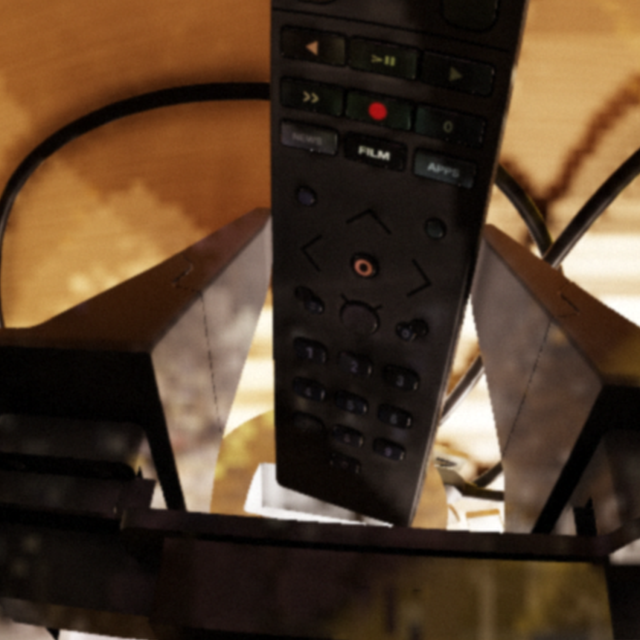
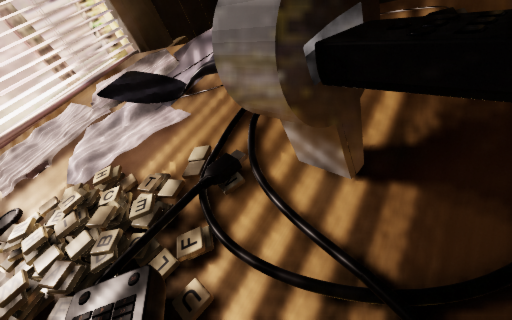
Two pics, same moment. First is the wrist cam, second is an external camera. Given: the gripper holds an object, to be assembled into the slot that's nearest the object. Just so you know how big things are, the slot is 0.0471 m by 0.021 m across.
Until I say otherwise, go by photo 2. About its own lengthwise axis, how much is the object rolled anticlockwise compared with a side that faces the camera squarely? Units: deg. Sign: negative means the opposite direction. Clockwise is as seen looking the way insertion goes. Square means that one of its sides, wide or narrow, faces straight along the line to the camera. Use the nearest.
14
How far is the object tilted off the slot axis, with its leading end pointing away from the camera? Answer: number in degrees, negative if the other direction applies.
-1
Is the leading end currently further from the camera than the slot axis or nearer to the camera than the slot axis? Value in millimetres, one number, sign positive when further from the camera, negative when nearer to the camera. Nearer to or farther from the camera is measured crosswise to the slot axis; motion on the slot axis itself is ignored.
-8
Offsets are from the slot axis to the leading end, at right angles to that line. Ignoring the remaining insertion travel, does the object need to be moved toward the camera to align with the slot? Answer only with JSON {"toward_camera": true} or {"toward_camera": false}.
{"toward_camera": false}
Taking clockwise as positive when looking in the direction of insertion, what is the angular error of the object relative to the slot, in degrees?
12°
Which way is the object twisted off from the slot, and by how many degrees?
Clockwise, 12°
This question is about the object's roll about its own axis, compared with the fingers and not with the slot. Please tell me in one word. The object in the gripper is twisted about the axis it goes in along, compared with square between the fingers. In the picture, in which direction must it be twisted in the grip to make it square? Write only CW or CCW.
CCW
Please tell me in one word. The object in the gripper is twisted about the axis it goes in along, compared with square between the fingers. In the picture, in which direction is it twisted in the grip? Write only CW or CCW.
CW
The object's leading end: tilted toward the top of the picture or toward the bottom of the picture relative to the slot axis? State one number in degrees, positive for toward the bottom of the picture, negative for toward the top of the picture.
0
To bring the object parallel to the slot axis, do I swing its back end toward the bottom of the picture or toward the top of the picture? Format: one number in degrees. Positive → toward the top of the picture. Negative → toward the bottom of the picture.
0
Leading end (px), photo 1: (350, 488)
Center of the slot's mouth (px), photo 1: (321, 499)
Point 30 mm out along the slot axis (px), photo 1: (327, 441)
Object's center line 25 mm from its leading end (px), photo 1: (356, 438)
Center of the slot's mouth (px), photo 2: (337, 42)
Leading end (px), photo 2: (343, 50)
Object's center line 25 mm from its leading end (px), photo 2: (401, 50)
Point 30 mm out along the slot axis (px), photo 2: (401, 41)
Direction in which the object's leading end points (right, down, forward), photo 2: [-0.68, -0.26, 0.69]
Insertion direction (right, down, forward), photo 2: [-0.66, -0.27, 0.70]
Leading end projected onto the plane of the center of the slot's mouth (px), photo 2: (326, 50)
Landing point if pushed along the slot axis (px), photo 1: (348, 503)
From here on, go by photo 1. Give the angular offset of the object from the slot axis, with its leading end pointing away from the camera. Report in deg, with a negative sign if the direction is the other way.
0
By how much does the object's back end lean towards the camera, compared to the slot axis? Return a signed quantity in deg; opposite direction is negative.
0
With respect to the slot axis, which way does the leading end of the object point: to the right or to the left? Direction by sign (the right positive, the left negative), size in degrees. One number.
1
